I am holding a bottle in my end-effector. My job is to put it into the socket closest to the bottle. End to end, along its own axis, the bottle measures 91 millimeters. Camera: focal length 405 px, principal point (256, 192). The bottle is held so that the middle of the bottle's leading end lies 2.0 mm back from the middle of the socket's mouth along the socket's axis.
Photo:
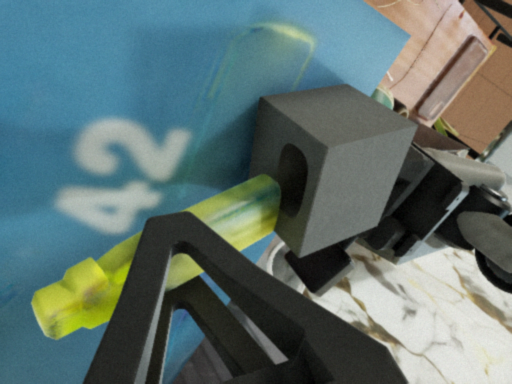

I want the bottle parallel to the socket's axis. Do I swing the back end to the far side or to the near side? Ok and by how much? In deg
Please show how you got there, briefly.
If it were straight, the bottle would be seen about 59° from end-on
It's seen about 52° from end-on
Its back end leans 59 - 52 = 7° to the near side, so its leading end points to the far side
=> far side, 7°
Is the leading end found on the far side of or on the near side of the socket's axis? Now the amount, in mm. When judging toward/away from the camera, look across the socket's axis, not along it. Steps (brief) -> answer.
Leading end at (270, 202), socket at (290, 181)
Gap along the axis ≈ 2.0 mm
Pushed straight in, it lands at (274, 200)
Its miss has a component of 20.3 px to the far side
Scale that way ≈ 1.37 px/mm
Offset = 20.3 / 1.37 = 14.8 mm
=> far side, 14.8 mm
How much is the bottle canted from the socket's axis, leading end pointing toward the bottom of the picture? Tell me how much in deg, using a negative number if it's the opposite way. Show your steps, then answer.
Leading end at (270, 202)
50 mm back along its center line: (166, 255)
If it were straight, that would be at (153, 238)
The difference has a component of 18.7 px toward the bottom of the picture
At about 2.92 px/mm, that's 18.7 / 2.92 = 6.4 mm
Its back end leans asin(6.4 / 50) = 7° that way, so its leading end points toward the top of the picture
=> -7
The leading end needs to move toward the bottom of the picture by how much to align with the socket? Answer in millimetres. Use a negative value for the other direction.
-5.4
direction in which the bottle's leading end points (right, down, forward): [0.72, -0.34, 0.60]
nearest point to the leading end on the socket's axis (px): (285, 183)
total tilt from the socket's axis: 11°
